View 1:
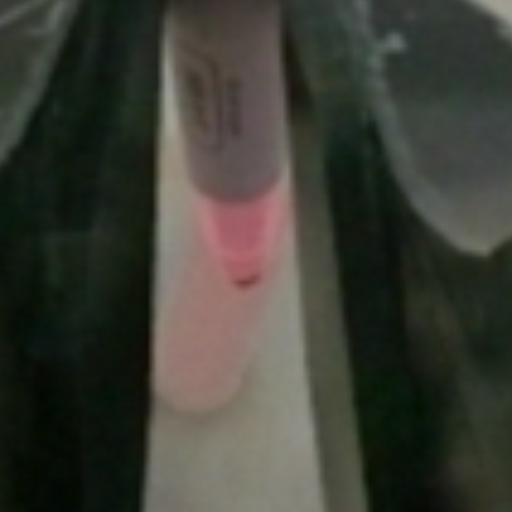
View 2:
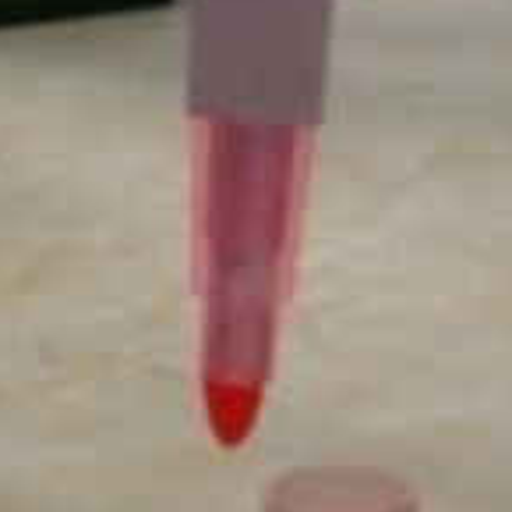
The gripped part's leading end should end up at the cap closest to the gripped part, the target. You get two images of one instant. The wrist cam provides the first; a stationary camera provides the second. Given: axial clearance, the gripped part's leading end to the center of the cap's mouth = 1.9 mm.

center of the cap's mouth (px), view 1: (248, 212)
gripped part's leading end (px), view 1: (243, 280)
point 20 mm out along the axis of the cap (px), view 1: (280, 122)
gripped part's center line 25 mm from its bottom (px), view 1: (236, 165)
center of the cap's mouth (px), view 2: (340, 489)
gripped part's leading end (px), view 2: (229, 449)
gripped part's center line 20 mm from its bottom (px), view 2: (247, 201)
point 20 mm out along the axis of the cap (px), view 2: (344, 244)
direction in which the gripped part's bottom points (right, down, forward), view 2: [-0.08, 0.99, 0.15]
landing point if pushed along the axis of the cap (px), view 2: (229, 470)
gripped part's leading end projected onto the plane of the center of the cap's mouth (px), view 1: (241, 288)
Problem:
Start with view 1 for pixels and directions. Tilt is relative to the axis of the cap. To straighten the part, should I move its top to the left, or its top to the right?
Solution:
Top to the right
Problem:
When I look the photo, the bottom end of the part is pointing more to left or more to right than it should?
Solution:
right
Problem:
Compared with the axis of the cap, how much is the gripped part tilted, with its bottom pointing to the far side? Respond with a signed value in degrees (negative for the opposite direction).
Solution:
+4
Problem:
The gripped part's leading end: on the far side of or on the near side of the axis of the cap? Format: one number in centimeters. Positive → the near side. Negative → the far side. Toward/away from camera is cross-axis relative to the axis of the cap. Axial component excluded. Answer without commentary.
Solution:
+0.96
